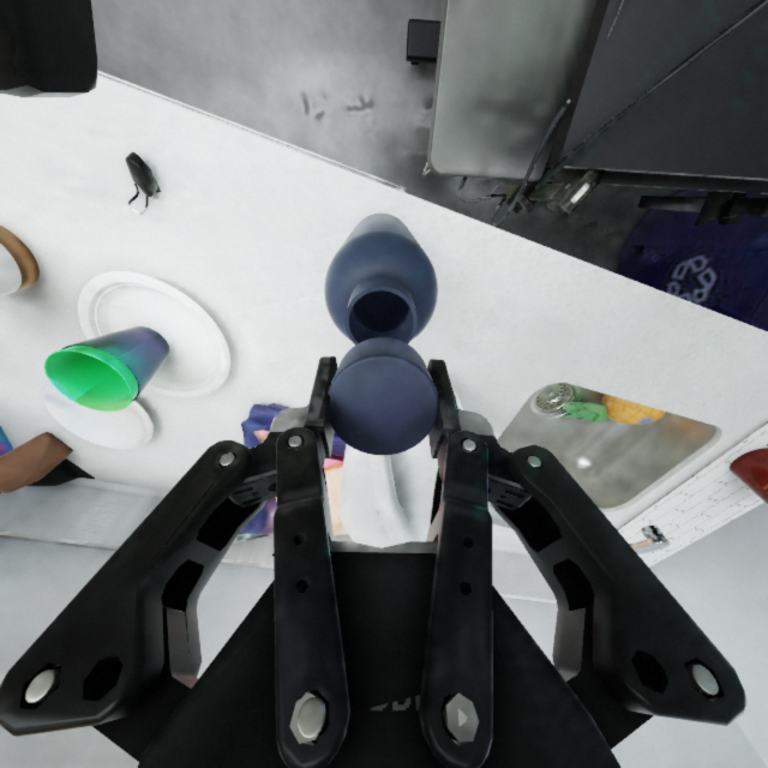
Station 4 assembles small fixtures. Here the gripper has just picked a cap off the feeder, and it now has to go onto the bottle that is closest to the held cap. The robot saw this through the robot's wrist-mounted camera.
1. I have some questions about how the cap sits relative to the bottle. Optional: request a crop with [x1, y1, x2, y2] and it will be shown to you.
[310, 260, 520, 470]
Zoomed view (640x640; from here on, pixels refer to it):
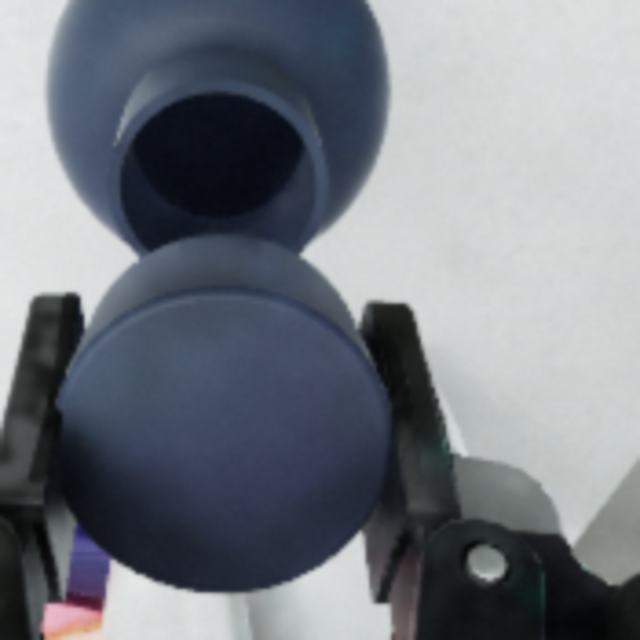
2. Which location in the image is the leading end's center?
(222, 369)
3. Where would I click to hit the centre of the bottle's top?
(218, 191)
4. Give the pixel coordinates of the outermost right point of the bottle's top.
(329, 191)
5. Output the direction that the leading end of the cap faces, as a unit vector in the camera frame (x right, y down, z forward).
[-0.01, -0.38, 0.92]
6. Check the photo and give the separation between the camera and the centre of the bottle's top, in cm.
14.5 cm
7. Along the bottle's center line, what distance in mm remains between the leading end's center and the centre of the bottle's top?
25.4 mm
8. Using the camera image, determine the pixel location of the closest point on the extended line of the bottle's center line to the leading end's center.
(218, 261)
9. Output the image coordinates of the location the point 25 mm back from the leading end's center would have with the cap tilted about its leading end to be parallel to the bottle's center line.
(222, 477)
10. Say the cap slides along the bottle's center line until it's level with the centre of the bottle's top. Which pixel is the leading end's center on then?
(221, 289)
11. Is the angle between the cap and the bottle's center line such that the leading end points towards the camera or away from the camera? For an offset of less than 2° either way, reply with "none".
away
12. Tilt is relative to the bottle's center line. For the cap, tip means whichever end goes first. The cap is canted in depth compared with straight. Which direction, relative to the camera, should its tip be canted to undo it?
Toward the camera
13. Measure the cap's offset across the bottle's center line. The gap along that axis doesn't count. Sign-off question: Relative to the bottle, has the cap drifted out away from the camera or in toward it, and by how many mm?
Out away from the camera, 18.2 mm
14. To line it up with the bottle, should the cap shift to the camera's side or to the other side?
the camera's side
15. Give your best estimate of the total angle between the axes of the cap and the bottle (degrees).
12°
